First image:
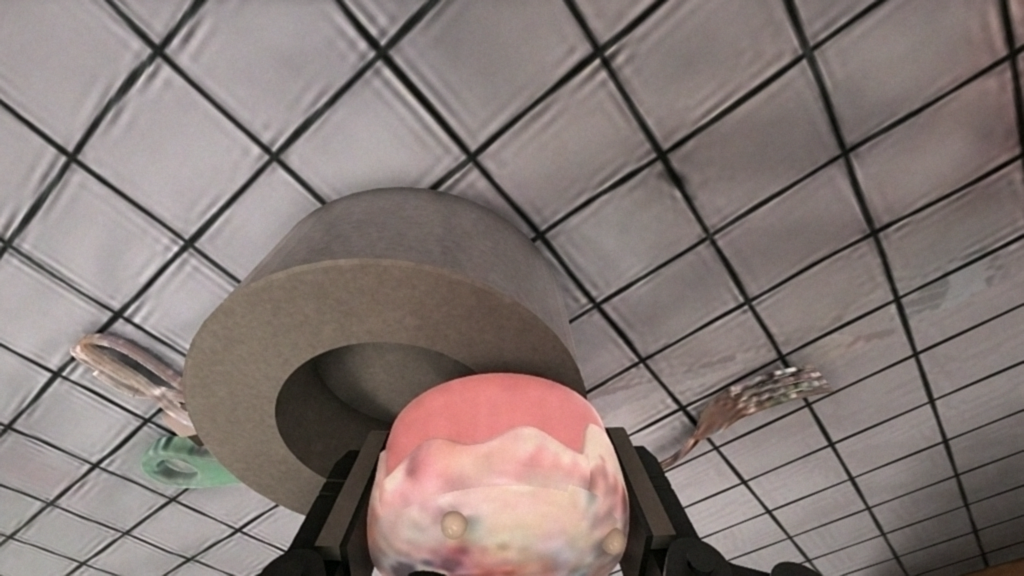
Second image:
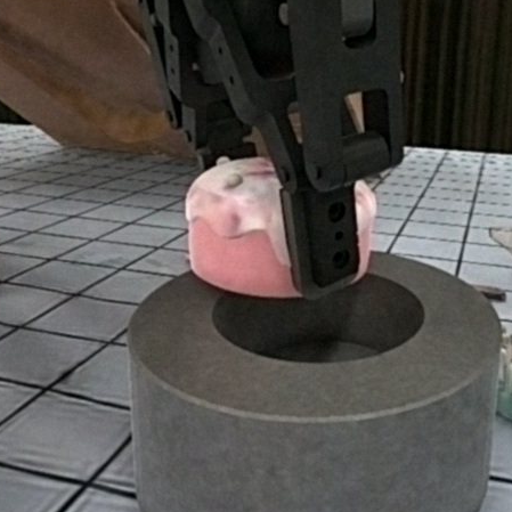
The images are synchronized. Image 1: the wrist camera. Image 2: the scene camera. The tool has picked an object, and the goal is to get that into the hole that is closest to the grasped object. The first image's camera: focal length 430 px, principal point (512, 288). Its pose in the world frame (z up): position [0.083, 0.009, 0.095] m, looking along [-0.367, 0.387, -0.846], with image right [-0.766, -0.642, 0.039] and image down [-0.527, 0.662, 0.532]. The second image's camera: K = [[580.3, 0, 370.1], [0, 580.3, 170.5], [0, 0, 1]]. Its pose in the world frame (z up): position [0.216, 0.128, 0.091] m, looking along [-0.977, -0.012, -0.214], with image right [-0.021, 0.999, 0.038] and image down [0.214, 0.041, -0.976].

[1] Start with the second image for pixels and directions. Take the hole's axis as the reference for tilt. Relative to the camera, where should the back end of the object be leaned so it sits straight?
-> Toward the camera
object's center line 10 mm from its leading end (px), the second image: (281, 240)
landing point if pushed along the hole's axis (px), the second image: (280, 274)
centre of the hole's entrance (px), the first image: (394, 430)
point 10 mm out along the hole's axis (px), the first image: (388, 458)
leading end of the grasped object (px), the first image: (498, 442)
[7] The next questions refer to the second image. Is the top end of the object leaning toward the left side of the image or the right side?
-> Right side
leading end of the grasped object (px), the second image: (280, 266)
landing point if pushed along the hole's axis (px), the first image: (497, 434)
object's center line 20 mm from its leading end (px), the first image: (499, 507)
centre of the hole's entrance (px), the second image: (320, 306)
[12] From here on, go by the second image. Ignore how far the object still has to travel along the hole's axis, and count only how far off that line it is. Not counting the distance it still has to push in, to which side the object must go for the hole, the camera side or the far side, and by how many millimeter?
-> To the camera side, 28 mm.
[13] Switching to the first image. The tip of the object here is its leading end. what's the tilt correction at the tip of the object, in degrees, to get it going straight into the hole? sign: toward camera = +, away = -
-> -3°
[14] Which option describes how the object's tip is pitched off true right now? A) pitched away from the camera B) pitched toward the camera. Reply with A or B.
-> B
